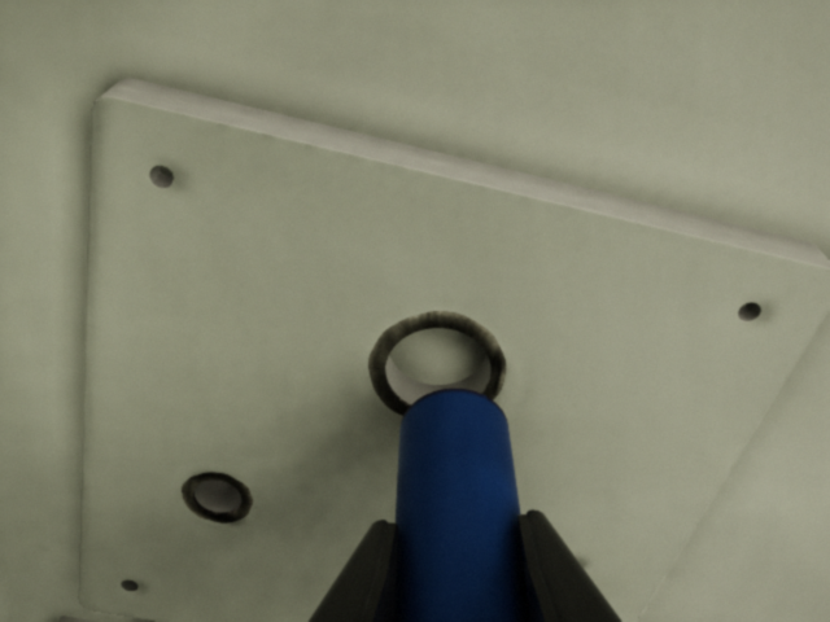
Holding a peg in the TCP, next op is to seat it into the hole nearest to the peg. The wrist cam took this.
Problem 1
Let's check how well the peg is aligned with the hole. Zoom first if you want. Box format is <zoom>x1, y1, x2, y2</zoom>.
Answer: <zoom>200, 122, 700, 622</zoom>
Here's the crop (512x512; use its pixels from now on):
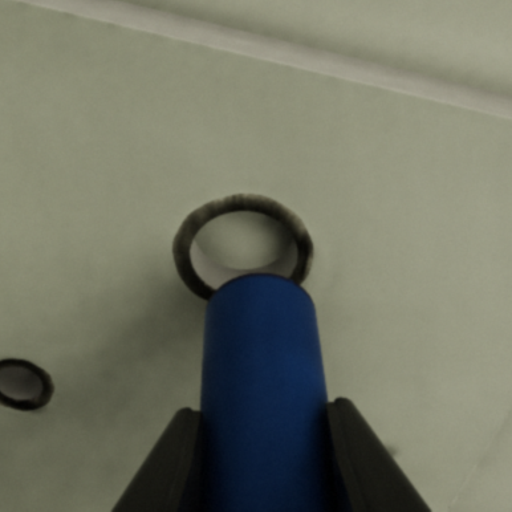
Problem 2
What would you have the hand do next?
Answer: Shift the peg 2 mm left and 2 mm away from the camera. Then push it straight in.
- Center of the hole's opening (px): (243,256)
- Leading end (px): (260,315)
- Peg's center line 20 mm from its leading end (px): (264,422)
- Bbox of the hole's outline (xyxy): [189, 211, 298, 299]
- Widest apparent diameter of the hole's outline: 108 px
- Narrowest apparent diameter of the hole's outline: 88 px
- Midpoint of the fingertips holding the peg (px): (274,451)
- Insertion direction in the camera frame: [0.02, -0.52, 0.85]
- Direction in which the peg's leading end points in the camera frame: [0.01, -0.51, 0.86]
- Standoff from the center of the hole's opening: 16 mm
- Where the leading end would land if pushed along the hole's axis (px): (258,247)
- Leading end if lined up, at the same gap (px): (243,324)
